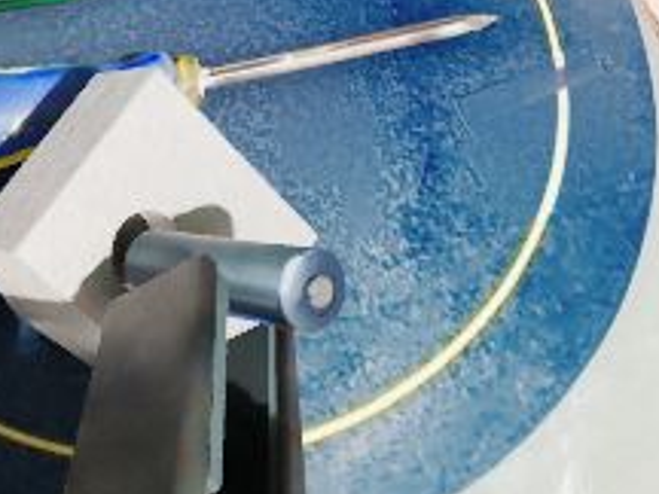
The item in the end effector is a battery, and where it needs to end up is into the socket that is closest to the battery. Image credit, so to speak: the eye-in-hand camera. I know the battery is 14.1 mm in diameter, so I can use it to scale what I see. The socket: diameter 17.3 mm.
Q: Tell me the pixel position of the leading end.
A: (152, 263)
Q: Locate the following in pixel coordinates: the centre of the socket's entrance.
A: (147, 252)
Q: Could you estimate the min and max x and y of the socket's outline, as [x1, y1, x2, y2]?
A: [111, 210, 183, 293]
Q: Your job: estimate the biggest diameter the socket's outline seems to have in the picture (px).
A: 83
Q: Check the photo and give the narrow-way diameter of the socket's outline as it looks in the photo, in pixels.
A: 71
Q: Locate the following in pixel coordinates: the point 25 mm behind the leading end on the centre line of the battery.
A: (227, 276)
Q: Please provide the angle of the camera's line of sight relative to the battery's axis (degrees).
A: 33
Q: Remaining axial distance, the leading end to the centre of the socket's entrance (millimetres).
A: 2.8 mm
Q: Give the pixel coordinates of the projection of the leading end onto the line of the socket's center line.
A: (155, 253)
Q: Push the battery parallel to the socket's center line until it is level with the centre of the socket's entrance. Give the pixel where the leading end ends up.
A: (145, 262)
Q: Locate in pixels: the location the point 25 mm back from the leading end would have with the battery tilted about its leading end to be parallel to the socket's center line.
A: (225, 277)
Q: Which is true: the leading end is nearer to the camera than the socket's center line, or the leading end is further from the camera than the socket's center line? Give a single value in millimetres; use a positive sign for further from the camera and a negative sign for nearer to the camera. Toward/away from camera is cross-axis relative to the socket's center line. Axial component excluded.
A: -0.1
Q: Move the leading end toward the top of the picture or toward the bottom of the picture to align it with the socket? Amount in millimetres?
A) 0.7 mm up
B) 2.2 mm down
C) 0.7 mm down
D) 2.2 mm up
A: D
